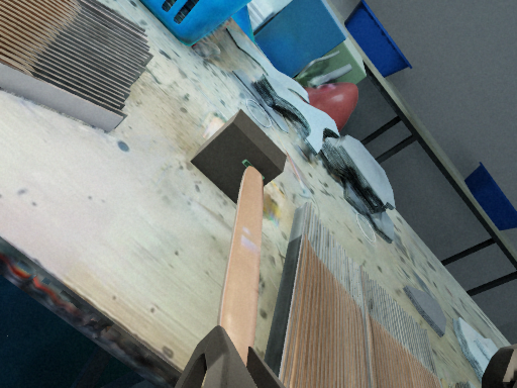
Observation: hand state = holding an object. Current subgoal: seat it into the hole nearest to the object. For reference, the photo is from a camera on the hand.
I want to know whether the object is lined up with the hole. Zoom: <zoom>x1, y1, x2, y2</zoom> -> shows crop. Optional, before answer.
<zoom>220, 110, 330, 220</zoom>
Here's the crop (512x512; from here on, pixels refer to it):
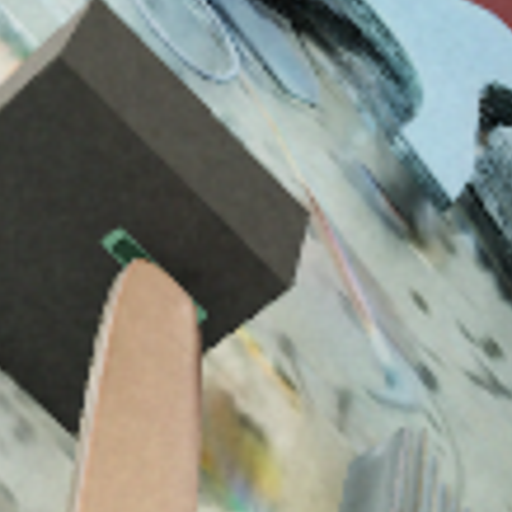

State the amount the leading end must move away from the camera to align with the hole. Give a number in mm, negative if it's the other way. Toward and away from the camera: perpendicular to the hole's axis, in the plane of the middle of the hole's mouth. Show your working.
Leading end at (160, 279), hole at (155, 279)
Gap along the axis ≈ 6.6 mm
Pushed straight in, it lands at (166, 263)
Its miss has a component of 19.0 px towards the camera
Scale that way ≈ 4.56 px/mm
Offset = 19.0 / 4.56 = 4.2 mm
Final answer: 4.2

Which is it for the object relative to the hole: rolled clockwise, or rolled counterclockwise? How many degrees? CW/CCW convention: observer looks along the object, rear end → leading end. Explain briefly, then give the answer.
Across its leading end, its midline runs from (139, 262) to (181, 296)
Matched to the hole, that would run from (140, 260) to (180, 298)
So it's rolled about 5° counterclockwise
Final answer: 5 deg counterclockwise
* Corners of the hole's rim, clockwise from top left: (109, 248), (124, 235), (200, 309), (184, 321)
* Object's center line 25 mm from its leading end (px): (154, 339)
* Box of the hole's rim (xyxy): [109, 235, 200, 321]
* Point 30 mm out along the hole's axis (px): (124, 359)
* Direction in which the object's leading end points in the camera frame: [0.04, -0.47, 0.88]
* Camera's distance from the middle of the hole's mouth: 33.3 cm
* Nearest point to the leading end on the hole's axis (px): (148, 295)
